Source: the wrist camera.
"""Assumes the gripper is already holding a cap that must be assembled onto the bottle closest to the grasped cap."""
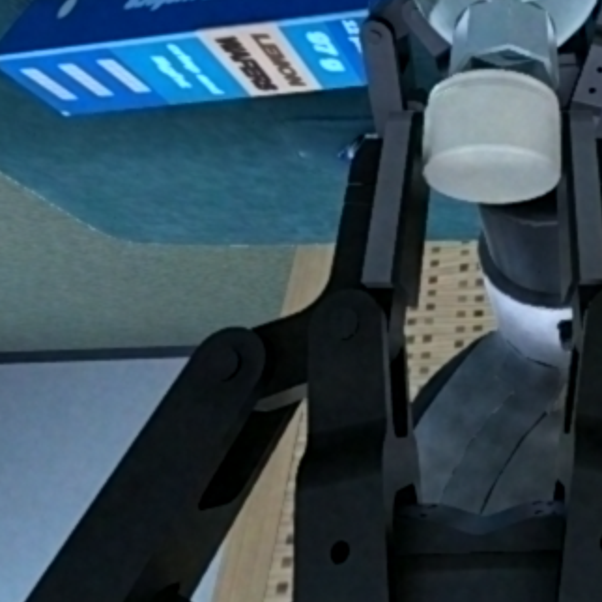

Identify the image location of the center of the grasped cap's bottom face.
(494, 105)

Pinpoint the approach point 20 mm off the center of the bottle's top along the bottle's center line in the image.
(504, 155)

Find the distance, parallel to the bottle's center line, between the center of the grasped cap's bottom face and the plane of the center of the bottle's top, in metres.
0.0038 m

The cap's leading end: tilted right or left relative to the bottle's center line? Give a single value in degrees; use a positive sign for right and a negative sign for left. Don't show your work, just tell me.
1

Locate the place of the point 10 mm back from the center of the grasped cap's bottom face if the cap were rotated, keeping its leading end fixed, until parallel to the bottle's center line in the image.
(493, 141)

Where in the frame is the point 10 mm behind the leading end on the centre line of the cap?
(492, 143)

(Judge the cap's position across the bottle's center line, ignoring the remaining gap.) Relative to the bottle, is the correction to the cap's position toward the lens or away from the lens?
Toward the lens

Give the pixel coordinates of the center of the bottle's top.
(504, 83)

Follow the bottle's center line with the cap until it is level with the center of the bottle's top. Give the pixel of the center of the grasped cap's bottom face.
(494, 92)

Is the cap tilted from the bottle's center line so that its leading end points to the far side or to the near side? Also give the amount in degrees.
near side, 7 degrees

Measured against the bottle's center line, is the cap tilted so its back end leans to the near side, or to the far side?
far side
